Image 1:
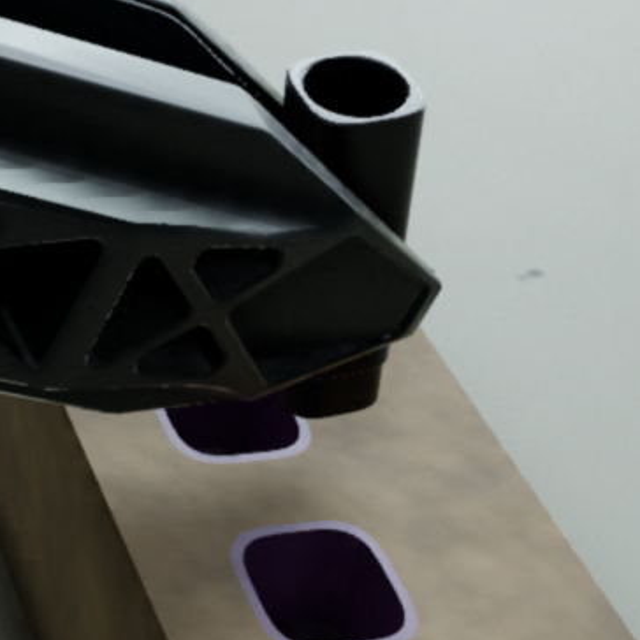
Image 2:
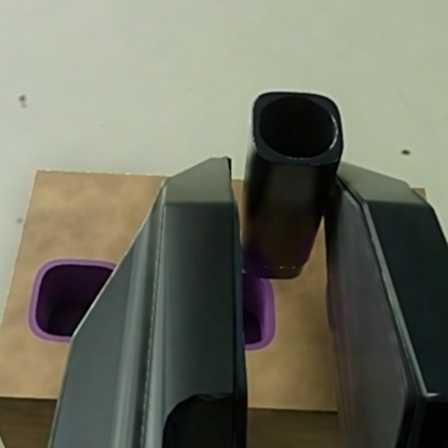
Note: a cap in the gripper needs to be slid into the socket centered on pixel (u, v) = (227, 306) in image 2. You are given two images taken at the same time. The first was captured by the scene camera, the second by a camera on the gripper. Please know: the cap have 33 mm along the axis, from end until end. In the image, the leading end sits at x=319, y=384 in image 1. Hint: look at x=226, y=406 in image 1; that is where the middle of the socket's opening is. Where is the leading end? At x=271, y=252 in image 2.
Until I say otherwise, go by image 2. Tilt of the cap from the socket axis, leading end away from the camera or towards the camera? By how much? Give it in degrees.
7 degrees away
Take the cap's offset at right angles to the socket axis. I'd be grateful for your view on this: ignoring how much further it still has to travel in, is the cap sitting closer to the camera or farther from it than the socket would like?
farther
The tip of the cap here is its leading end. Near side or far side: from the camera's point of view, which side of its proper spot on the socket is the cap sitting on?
Far side
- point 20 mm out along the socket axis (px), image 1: x=268, y=239
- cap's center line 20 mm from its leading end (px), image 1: x=341, y=210
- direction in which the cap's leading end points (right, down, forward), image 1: [0.00, 0.87, 0.49]
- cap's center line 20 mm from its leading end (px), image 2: x=285, y=183
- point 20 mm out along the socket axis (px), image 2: x=235, y=232
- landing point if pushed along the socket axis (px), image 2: x=266, y=279
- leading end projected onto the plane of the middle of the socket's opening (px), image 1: x=301, y=447
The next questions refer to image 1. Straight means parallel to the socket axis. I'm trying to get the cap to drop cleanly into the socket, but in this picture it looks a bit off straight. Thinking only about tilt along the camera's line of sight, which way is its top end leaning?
Toward the camera
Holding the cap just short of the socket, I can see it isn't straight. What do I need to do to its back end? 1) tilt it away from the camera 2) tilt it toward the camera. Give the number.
1
